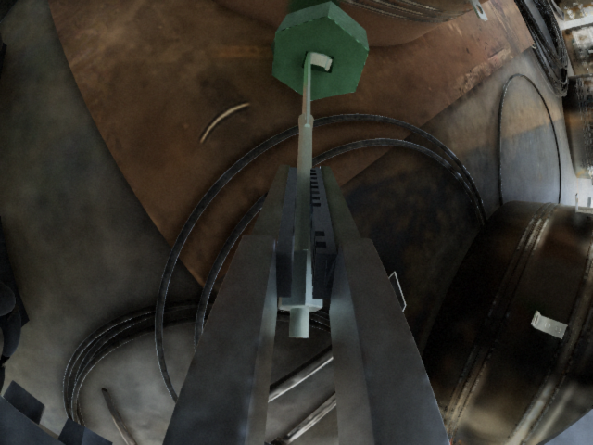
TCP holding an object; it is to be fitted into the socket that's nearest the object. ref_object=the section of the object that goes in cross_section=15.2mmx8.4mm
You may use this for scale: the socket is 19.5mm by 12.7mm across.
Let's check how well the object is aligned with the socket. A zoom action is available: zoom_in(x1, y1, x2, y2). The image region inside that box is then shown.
zoom_in(290, 0, 390, 100)
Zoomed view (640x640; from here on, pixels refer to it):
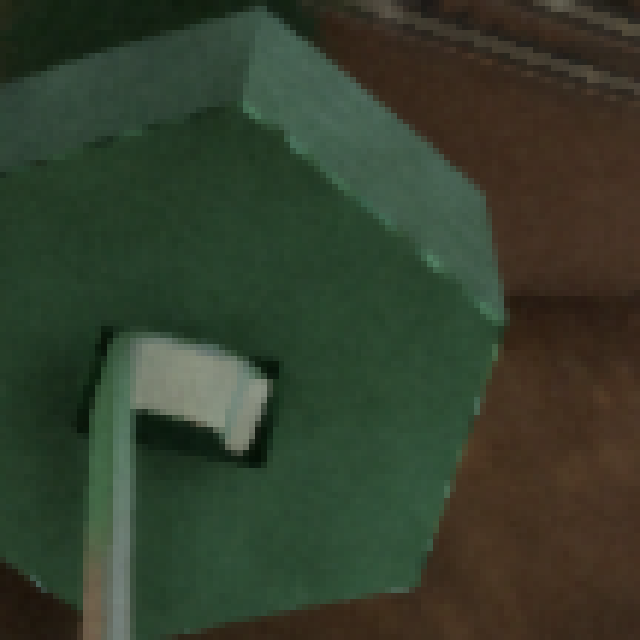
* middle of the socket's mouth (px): [179, 398]
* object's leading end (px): [178, 373]
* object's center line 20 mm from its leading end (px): [182, 471]
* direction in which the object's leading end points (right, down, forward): [0.04, -0.88, 0.47]
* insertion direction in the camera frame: [0.15, -0.87, 0.46]
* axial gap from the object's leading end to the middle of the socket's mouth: 1 mm
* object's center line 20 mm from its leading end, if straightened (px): [157, 469]
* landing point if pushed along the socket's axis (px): [179, 367]
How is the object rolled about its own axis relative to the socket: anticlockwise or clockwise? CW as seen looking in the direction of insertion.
clockwise
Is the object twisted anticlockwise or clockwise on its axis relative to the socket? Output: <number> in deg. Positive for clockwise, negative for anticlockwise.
4.7
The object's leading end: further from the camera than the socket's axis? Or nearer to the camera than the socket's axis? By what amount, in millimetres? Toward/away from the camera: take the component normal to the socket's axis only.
4 mm nearer
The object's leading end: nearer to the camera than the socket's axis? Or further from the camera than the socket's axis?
nearer
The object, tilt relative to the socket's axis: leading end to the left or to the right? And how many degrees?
6.1 deg left
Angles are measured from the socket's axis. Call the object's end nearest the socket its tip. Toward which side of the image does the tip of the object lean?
Left
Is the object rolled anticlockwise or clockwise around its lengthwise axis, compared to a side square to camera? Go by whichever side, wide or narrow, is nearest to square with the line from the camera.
clockwise
